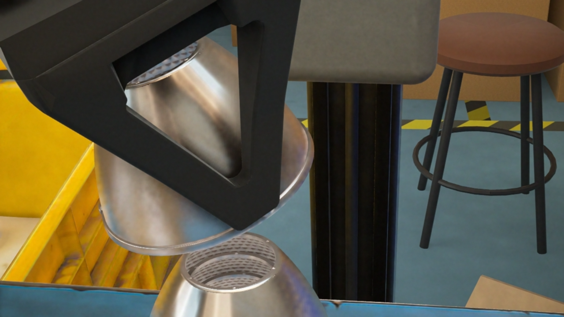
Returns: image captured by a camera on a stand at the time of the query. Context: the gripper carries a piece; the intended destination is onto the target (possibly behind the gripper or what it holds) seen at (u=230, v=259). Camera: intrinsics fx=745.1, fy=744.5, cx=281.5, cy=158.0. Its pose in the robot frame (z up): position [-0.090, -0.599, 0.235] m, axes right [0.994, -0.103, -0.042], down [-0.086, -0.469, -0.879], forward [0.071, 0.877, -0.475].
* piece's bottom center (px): (207, 177)
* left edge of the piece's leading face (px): (104, 213)
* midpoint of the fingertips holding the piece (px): (207, 168)
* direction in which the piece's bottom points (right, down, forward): [0.31, 0.79, 0.54]
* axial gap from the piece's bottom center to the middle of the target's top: 20.8 mm
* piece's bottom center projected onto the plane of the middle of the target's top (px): (213, 231)
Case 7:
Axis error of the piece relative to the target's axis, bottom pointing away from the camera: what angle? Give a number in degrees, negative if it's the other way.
4
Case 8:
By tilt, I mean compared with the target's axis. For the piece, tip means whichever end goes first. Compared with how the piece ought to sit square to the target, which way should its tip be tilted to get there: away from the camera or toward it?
Toward it
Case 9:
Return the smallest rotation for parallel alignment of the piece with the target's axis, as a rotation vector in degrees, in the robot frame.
[-4, 16, 0]
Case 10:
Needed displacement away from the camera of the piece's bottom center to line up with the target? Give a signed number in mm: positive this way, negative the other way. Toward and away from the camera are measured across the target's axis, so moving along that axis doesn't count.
-16.6
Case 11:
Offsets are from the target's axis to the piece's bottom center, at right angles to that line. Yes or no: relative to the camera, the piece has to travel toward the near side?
Yes
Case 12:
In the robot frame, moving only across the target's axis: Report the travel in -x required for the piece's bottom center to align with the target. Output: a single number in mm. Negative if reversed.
-5.0
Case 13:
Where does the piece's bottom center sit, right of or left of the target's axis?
left
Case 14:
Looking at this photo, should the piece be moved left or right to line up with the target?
It should be moved right.
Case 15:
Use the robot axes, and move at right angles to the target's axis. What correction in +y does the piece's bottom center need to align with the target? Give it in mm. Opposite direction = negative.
-16.4
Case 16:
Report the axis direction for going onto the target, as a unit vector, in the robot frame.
[0.00, 0.00, -1.00]
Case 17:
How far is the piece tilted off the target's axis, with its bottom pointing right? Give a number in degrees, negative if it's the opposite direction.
16
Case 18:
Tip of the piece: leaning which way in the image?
Right
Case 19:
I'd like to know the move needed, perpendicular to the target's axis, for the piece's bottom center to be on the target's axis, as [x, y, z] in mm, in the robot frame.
[5.0, -16.4, 0.0]
